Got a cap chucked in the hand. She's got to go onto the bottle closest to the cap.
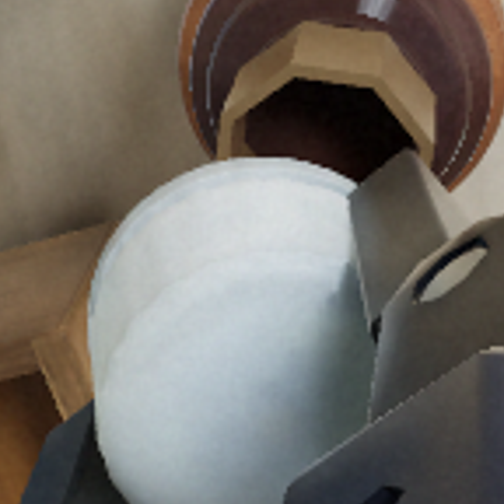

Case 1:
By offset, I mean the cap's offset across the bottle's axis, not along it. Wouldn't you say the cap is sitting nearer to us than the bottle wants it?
No

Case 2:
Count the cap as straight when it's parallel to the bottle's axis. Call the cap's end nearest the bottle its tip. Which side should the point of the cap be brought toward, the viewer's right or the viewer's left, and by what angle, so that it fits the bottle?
The viewer's right, 10.8°

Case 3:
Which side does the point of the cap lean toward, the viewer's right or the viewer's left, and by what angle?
The viewer's left, 10.8°

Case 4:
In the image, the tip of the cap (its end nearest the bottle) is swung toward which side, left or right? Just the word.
left

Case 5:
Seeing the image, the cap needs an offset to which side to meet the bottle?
The right

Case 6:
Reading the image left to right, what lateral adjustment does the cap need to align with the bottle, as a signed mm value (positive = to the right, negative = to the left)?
+2.9 mm

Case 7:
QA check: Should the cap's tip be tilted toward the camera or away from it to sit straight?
The tip should be tilted 3.8° toward the camera.

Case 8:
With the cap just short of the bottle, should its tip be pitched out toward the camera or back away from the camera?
Out toward the camera

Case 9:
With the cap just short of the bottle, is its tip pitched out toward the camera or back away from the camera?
Back away from the camera
